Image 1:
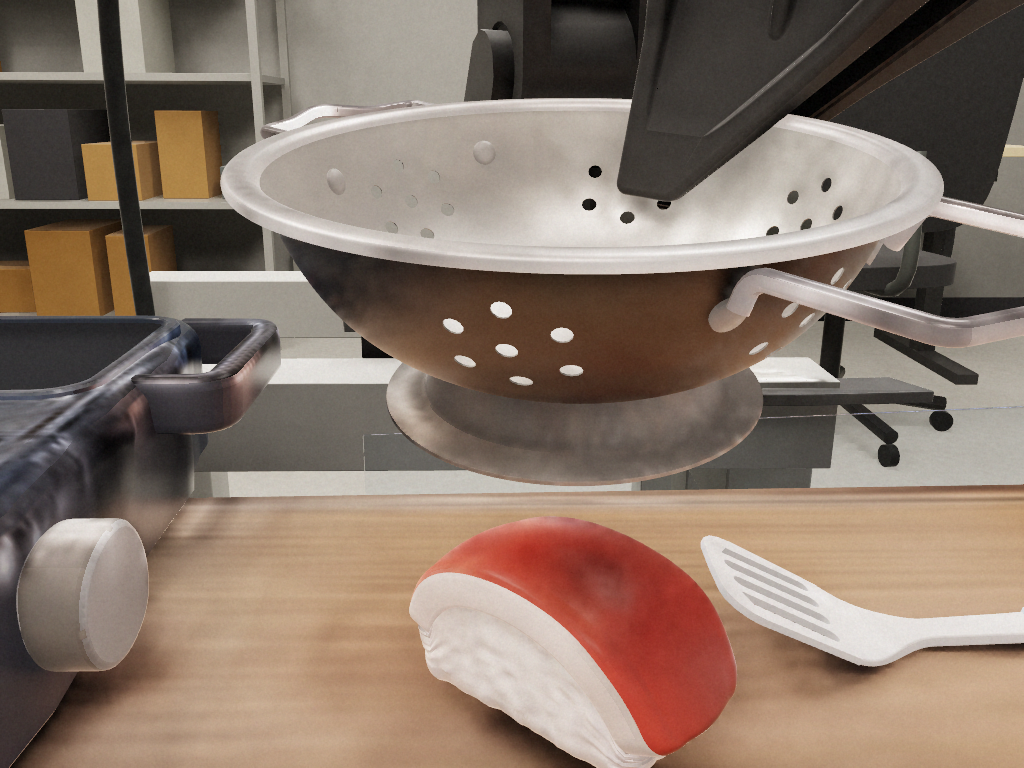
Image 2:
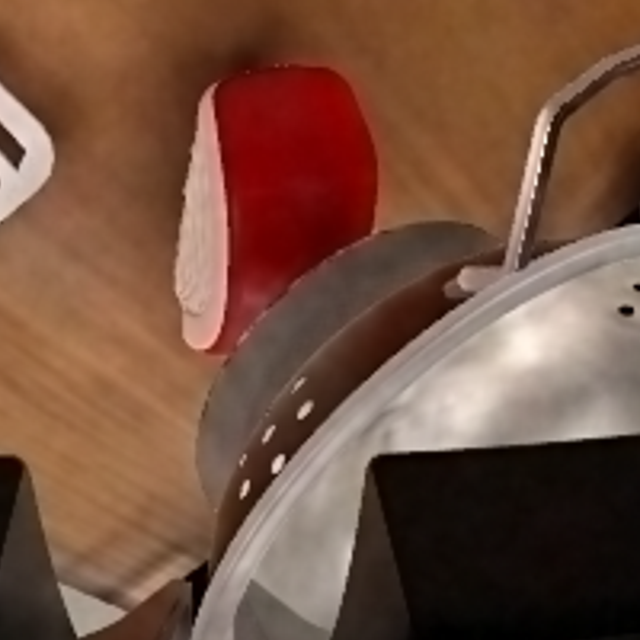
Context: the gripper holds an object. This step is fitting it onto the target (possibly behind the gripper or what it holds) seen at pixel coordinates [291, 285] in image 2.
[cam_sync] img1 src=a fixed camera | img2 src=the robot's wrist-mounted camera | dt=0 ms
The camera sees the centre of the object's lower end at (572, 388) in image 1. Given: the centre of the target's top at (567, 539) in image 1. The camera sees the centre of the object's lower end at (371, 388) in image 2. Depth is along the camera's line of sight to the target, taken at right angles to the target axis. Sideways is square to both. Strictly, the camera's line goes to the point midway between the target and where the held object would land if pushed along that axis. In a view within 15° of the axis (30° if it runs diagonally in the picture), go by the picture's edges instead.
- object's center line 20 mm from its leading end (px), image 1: (574, 271)
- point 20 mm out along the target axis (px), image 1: (570, 431)
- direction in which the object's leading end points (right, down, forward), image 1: [0.01, 0.90, 0.44]
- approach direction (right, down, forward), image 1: [0.00, 0.96, 0.29]
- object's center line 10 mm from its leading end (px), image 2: (407, 426)
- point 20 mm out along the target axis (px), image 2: (337, 362)
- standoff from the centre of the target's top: 28.4 mm
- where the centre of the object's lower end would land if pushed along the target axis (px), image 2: (302, 277)
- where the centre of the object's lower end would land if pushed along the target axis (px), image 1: (568, 545)
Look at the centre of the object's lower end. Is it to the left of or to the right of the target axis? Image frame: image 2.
right
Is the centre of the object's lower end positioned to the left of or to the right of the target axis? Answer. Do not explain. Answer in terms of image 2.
right
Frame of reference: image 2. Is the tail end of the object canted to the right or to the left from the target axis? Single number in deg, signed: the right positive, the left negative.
9
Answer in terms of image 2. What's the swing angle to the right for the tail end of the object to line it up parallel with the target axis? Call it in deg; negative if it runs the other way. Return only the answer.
-9
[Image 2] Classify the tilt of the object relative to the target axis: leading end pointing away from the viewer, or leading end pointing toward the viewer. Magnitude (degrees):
1 degree away
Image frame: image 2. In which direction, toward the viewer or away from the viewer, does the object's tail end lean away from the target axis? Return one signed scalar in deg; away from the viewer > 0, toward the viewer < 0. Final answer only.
-1
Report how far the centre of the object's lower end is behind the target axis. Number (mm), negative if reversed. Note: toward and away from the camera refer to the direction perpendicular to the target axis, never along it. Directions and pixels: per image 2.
-0.4
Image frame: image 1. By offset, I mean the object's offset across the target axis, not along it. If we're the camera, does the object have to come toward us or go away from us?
away from us
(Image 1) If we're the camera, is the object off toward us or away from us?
toward us
